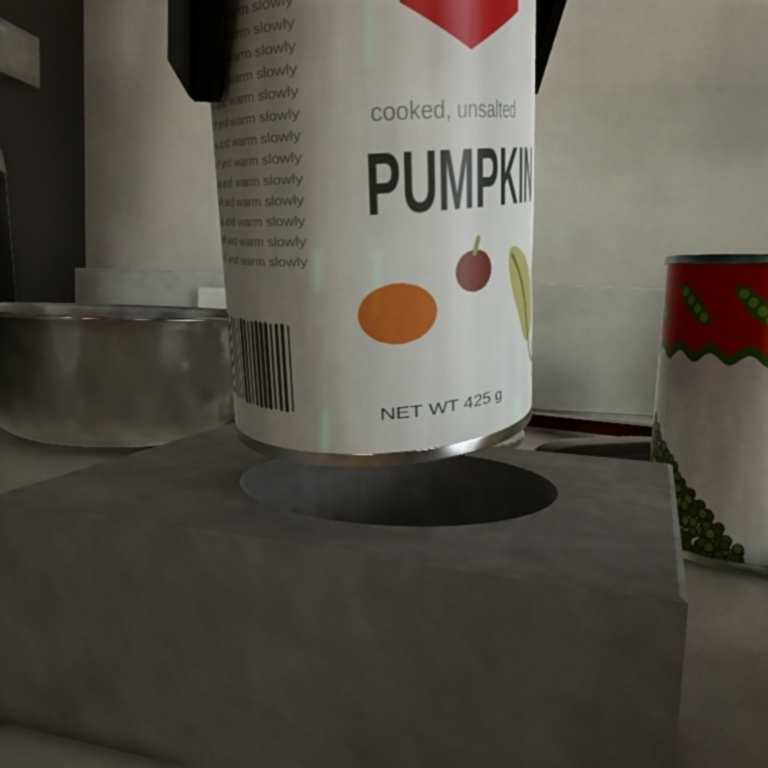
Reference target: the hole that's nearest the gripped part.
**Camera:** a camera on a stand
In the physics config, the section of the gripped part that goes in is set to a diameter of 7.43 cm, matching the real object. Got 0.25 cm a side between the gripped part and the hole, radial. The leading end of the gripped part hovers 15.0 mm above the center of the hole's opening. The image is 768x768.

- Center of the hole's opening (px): [398, 480]
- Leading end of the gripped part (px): [383, 418]
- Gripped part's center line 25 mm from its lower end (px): [379, 320]
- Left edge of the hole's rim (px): [240, 474]
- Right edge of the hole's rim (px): [558, 486]
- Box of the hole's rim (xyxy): [239, 448, 556, 526]
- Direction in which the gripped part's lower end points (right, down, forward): [0.04, 0.97, 0.24]
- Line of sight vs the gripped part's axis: 74 deg
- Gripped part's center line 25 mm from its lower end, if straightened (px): [387, 318]
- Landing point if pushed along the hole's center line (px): [381, 477]
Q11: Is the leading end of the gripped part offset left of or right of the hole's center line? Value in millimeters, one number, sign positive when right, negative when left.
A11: -4.3
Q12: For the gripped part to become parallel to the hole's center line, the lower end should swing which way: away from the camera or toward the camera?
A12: Toward
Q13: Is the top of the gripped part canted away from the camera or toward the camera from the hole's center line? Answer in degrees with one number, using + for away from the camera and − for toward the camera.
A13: -7
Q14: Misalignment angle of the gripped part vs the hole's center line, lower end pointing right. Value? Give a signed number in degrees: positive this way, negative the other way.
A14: 4
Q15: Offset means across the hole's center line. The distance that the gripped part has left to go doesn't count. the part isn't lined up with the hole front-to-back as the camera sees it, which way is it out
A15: back, away from the camera
